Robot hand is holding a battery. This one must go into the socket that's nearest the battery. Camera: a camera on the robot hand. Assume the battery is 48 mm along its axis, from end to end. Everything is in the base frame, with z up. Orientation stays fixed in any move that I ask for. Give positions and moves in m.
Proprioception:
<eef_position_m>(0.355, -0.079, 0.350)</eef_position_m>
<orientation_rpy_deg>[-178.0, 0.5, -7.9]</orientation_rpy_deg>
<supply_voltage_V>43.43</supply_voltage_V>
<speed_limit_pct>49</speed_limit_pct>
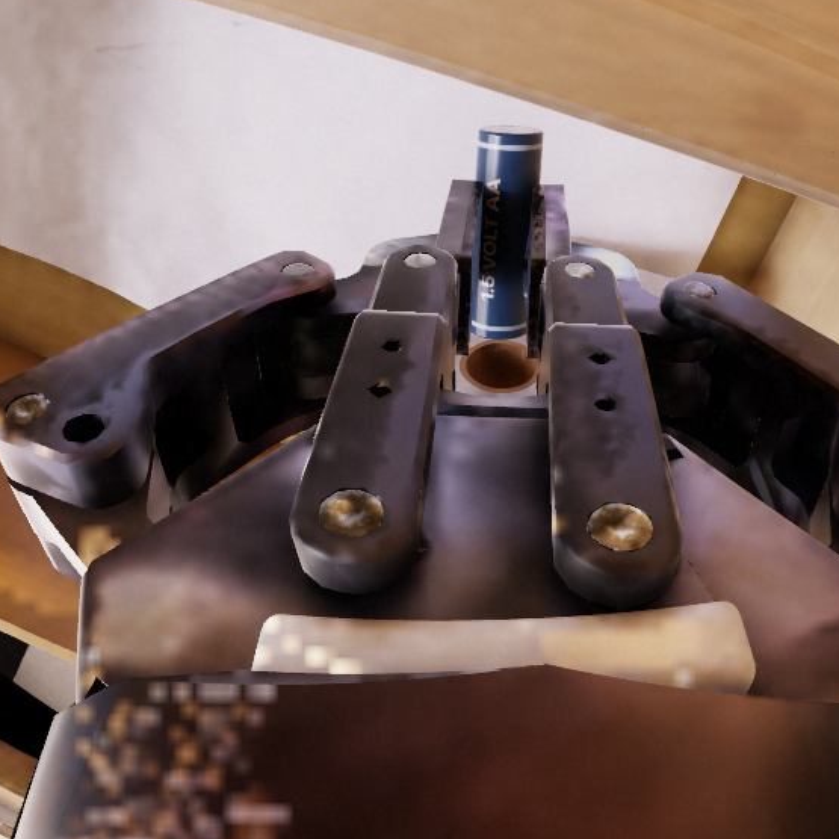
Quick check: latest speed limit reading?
49%
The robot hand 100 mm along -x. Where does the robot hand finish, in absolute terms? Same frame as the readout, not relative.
(0.255, -0.079, 0.350)
